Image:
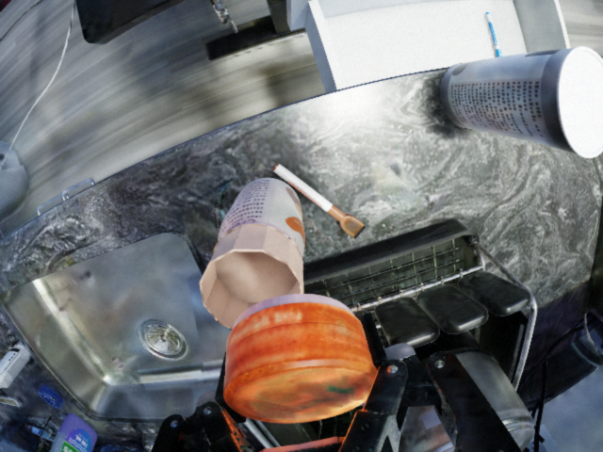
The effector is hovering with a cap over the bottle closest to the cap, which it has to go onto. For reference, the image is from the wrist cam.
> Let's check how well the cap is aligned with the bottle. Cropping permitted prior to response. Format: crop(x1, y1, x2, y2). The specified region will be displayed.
crop(140, 142, 450, 452)
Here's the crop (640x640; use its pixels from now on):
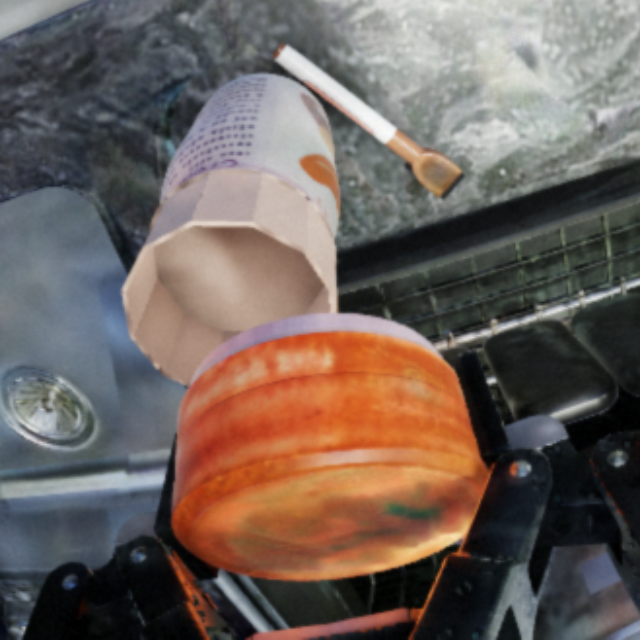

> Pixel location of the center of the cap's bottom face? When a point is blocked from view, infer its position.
(318, 397)

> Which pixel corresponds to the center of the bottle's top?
(228, 317)

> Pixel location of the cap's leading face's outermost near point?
(339, 311)

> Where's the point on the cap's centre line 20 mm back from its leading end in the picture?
(327, 465)

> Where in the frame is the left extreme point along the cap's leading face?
(187, 397)

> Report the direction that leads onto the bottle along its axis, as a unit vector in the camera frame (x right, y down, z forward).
[-0.03, -0.37, 0.93]

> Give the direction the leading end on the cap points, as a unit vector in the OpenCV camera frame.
[-0.12, -0.58, 0.81]

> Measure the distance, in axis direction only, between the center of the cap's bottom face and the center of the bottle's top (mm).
30

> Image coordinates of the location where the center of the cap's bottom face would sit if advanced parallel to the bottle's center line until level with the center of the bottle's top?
(317, 330)

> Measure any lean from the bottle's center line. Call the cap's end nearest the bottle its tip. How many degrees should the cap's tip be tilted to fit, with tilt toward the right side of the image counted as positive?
7°

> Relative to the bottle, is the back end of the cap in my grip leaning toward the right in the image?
Yes

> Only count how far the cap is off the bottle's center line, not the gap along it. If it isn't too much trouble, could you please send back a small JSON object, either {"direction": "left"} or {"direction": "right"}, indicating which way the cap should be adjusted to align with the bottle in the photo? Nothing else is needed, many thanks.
{"direction": "left"}

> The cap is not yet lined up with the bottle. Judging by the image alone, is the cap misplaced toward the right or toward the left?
Toward the right

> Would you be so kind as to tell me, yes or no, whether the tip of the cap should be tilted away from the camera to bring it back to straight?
Yes

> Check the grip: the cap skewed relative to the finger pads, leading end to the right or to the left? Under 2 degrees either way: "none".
none
